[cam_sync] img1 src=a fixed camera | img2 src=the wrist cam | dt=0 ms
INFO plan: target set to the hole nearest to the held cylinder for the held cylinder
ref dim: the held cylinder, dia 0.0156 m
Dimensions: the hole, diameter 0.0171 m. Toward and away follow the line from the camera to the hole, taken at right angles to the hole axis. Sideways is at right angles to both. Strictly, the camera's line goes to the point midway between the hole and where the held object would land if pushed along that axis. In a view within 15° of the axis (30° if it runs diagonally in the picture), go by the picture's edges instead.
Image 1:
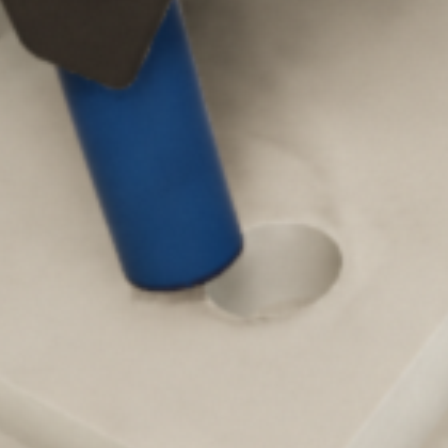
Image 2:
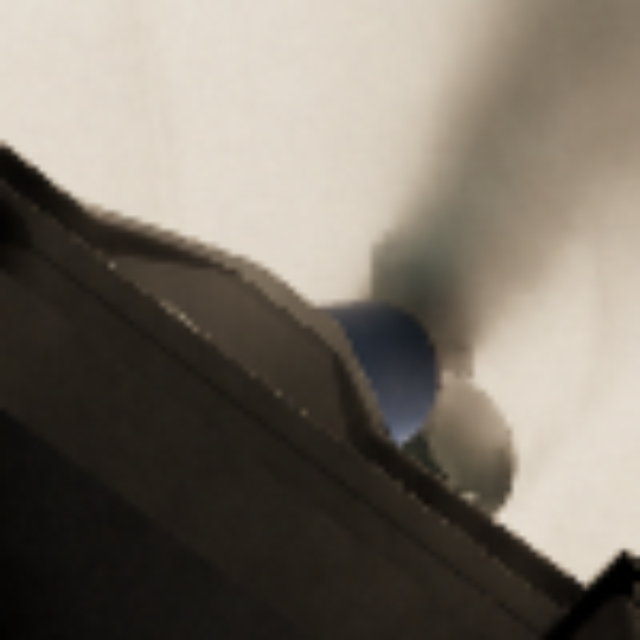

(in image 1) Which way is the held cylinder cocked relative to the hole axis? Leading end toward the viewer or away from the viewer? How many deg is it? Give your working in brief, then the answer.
If it were straight, the held cylinder would be seen about 51° from end-on
It's seen about 59° from end-on
Its back end leans 59 - 51 = 8° away from the viewer, so its leading end points toward the viewer
So: Toward, 8°
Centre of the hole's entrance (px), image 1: (272, 267)
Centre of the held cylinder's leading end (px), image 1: (184, 257)
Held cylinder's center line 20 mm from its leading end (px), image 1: (139, 114)
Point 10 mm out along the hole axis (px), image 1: (257, 204)
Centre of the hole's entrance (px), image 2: (441, 452)
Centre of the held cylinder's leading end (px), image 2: (374, 374)
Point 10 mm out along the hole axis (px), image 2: (402, 475)
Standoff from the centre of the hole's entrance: 2.5 mm
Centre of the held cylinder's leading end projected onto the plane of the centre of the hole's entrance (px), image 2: (384, 369)
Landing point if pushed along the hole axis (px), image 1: (188, 272)
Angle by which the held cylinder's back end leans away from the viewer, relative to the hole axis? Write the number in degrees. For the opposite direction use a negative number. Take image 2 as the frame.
-7
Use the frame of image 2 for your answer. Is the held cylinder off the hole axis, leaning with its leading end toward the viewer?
No
